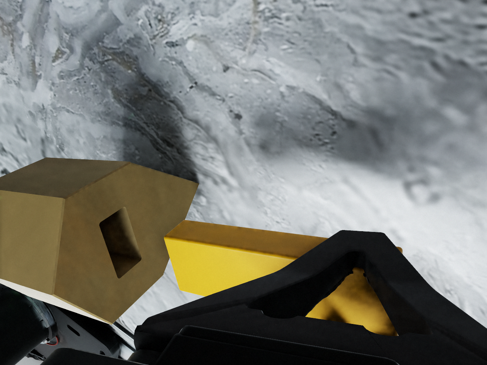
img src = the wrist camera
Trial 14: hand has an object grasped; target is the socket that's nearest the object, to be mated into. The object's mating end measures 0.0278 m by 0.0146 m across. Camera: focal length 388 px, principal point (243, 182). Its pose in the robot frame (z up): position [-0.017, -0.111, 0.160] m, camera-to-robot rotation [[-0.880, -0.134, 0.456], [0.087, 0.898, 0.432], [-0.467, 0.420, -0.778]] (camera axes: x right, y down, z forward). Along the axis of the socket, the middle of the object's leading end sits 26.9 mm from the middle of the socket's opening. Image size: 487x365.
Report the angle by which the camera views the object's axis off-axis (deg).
52°
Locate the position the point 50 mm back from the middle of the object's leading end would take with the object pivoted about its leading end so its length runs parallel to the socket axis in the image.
(289, 275)
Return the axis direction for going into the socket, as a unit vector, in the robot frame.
[1.00, 0.08, 0.00]
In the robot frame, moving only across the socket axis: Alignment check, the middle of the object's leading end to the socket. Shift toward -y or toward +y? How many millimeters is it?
-y, 5.9 mm
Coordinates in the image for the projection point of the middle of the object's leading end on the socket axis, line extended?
(168, 251)
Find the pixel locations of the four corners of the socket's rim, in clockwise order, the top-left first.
(98, 223), (125, 205), (142, 259), (118, 279)
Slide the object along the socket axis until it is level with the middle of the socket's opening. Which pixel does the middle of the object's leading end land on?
(135, 245)
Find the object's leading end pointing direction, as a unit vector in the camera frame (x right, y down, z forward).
[-0.86, -0.05, 0.51]
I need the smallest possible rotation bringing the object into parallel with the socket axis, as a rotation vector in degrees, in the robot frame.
[0, -1, -1]
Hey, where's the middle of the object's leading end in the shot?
(181, 254)
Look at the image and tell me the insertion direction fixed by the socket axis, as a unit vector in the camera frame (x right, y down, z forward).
[-0.87, -0.06, 0.49]
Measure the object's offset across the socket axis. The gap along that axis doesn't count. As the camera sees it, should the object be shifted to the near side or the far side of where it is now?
the near side
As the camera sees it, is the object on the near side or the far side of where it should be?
the far side
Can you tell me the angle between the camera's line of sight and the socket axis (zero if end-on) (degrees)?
45°
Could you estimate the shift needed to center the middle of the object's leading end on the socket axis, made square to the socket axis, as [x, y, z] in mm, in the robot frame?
[0.5, -5.9, 6.5]
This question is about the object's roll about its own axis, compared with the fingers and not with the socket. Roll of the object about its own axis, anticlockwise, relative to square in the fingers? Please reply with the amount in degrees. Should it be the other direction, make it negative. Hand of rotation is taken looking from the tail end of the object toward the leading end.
1
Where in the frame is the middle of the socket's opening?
(121, 242)
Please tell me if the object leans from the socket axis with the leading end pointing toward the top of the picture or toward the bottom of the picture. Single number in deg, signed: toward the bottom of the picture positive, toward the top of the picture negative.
0
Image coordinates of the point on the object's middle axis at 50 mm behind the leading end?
(287, 274)
